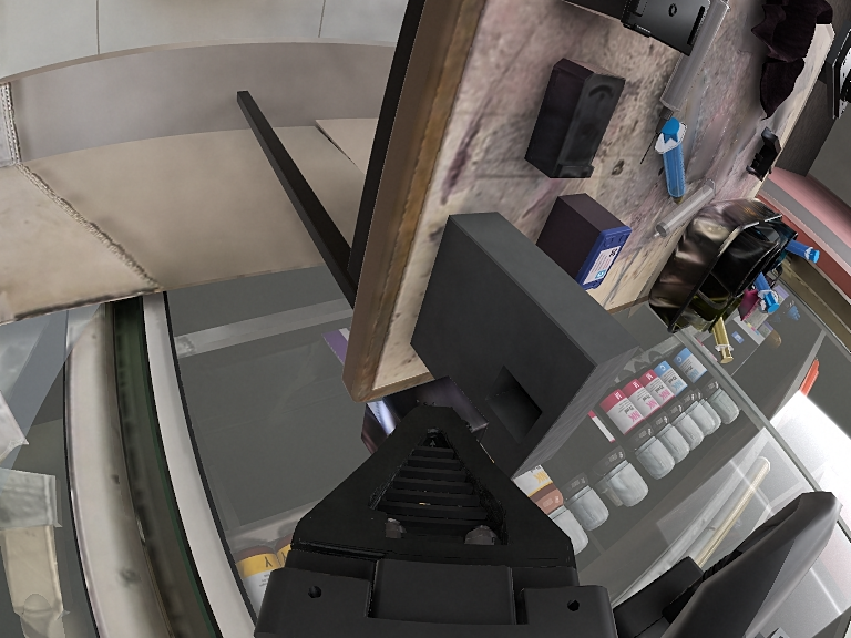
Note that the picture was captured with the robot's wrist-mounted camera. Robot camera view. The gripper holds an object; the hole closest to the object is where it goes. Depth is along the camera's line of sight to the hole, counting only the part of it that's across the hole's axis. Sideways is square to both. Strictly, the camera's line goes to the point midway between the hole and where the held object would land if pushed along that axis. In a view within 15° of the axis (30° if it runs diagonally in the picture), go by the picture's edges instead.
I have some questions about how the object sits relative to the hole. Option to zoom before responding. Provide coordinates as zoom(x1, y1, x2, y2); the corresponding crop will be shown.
zoom(370, 310, 560, 500)
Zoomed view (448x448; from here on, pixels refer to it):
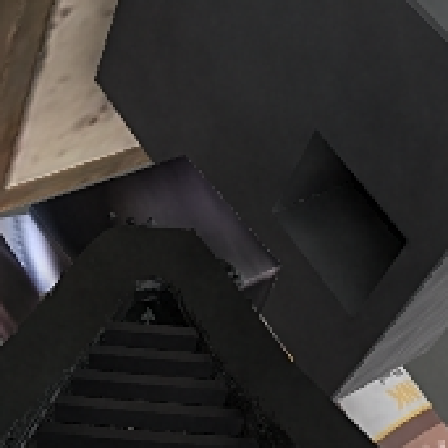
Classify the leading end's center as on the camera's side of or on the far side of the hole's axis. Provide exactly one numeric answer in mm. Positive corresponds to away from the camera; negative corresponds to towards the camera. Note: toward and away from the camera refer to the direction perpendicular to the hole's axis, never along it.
-3.3
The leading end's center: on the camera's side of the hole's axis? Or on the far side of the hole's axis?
camera's side
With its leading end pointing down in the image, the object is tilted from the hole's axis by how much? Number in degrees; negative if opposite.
-1
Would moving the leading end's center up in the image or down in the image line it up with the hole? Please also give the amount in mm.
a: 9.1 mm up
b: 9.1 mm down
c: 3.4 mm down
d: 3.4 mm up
c
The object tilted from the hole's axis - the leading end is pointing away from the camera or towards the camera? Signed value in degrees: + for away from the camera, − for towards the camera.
1
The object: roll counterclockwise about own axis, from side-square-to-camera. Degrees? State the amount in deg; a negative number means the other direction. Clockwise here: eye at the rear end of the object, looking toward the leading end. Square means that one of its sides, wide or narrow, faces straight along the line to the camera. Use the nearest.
30
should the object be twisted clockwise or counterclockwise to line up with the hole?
clockwise
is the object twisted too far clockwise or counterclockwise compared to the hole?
counterclockwise
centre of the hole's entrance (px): (335, 225)
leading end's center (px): (214, 255)
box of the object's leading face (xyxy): [155, 152, 284, 353]
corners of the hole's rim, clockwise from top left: (316, 128), (408, 241), (352, 318), (271, 212)
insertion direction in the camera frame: [0.83, -0.19, 0.52]
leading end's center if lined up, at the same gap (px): (212, 276)
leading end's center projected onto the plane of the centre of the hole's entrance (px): (338, 205)
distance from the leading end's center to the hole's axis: 4.8 mm
